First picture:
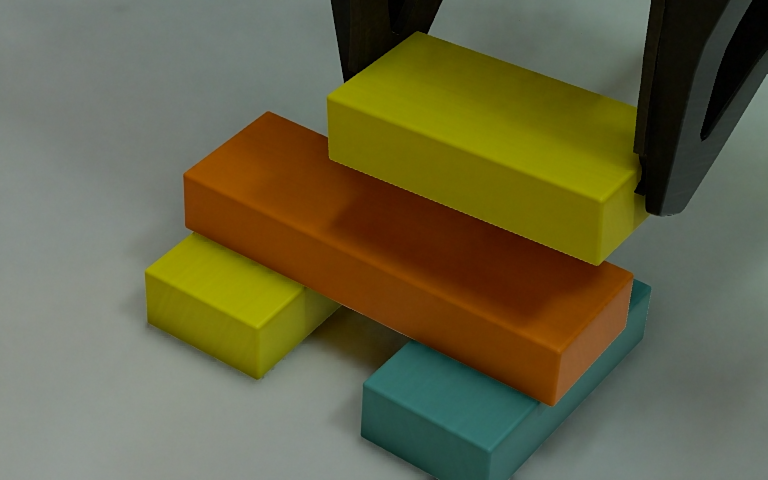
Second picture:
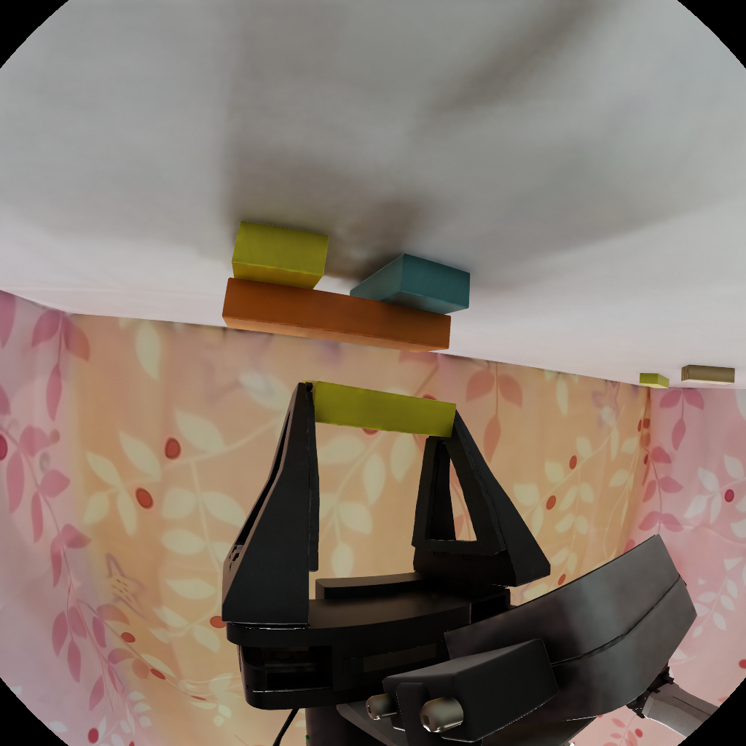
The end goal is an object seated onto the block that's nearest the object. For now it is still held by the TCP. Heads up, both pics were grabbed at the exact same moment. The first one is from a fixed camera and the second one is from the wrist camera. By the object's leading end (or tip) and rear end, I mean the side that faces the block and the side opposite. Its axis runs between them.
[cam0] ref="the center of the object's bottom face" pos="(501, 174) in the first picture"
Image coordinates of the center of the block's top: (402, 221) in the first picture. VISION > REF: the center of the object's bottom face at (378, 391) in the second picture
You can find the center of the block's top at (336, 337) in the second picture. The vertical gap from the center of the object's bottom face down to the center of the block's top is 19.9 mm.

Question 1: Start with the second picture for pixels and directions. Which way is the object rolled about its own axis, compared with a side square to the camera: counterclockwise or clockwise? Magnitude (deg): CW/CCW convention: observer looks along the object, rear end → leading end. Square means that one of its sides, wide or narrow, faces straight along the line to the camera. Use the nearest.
clockwise, 23°

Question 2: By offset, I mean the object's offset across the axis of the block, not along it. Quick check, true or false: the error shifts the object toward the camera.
False

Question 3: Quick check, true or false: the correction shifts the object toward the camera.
True

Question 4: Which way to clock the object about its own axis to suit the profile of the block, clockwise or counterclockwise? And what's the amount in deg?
counterclockwise, 1°

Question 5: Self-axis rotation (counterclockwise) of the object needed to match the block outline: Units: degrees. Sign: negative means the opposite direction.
1

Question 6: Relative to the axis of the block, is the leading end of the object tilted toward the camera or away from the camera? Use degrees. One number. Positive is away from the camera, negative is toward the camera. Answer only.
1

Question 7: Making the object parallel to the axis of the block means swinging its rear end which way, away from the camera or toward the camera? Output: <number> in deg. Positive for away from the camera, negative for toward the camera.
1
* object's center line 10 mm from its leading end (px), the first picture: (502, 128)
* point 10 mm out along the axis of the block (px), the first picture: (405, 181)
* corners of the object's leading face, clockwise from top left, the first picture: (327, 160), (417, 91), (679, 188), (597, 268)
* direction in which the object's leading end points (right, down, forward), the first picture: [0.02, 0.80, 0.60]
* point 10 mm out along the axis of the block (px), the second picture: (333, 362)
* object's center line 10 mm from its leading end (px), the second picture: (375, 415)
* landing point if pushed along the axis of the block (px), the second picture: (383, 343)
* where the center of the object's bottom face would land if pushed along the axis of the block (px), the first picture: (493, 256)

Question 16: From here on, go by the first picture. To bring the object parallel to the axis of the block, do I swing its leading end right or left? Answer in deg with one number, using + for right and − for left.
-3

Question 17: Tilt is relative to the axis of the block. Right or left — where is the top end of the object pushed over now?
It is pushed over to the left.

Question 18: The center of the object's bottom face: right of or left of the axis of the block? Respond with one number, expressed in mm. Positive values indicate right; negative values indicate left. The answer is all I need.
18.0

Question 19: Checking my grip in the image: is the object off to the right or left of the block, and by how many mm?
Right, 18.0 mm
